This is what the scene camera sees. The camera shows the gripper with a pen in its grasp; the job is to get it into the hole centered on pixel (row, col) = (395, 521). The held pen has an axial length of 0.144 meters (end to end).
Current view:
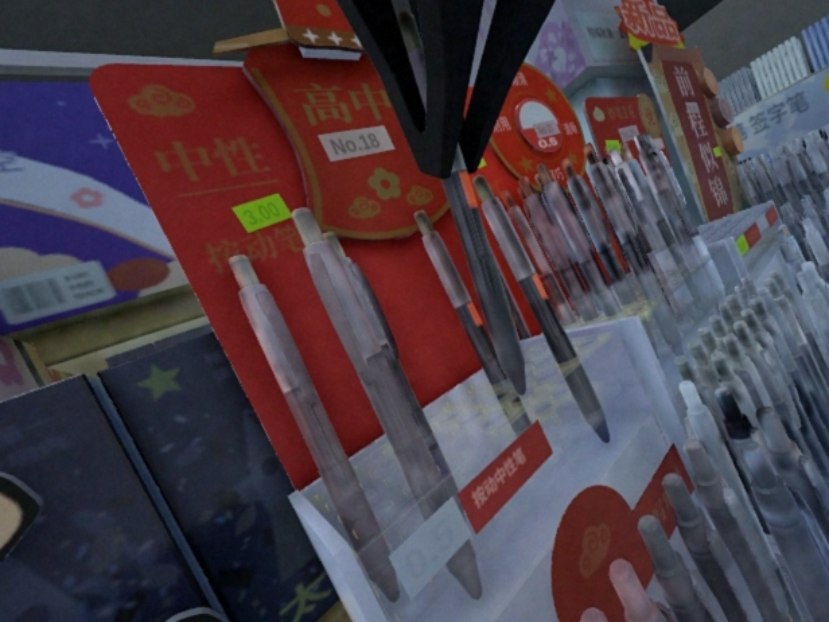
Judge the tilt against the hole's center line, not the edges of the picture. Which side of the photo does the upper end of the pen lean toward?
The right.
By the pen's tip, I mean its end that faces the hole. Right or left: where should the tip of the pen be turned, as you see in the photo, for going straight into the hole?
right
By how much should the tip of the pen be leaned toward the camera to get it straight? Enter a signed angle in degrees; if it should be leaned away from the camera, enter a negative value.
7°
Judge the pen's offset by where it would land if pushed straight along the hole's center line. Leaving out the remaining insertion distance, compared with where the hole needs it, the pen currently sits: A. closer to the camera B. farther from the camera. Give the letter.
A
